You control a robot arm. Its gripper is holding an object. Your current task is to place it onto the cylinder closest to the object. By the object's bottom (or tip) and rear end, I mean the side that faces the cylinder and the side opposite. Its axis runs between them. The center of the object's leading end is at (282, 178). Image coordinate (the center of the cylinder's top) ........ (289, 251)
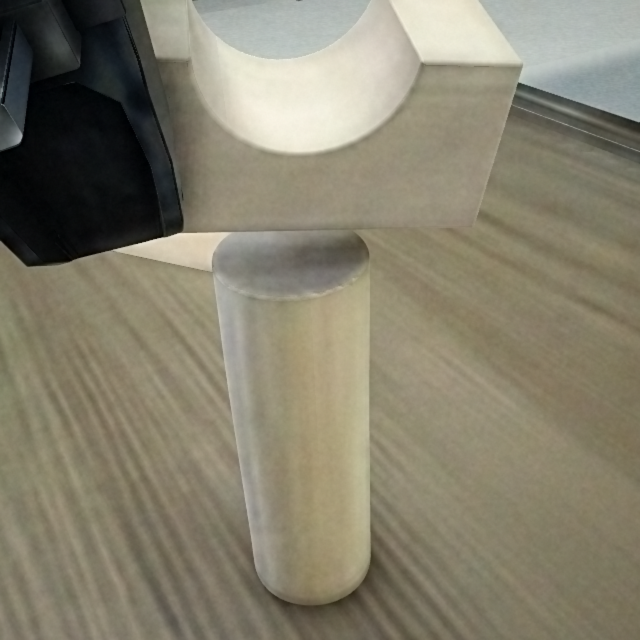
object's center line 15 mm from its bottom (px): (288, 100)
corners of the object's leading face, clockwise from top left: (102, 132), (430, 133), (475, 227), (93, 235)
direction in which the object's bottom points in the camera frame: [-0.10, 0.69, 0.71]
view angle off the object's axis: 54.9°
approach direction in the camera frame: [0.05, 0.81, 0.58]
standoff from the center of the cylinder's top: 14.9 mm
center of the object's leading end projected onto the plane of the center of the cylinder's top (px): (288, 252)
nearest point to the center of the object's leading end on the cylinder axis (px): (283, 177)

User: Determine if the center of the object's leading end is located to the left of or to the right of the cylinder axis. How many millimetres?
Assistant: left, 0.3 mm

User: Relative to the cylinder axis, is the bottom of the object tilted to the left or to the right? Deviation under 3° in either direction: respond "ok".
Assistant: left

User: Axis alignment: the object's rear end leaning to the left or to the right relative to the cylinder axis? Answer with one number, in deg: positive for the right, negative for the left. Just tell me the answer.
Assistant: 7.6

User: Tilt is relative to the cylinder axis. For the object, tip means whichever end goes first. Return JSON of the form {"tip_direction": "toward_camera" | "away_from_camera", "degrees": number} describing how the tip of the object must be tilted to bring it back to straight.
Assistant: {"tip_direction": "toward_camera", "degrees": 11.1}

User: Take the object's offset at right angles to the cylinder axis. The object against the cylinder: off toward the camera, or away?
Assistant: toward the camera

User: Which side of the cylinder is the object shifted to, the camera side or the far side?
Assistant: The camera side, 0.6 mm.
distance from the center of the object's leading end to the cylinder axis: 0.7 mm
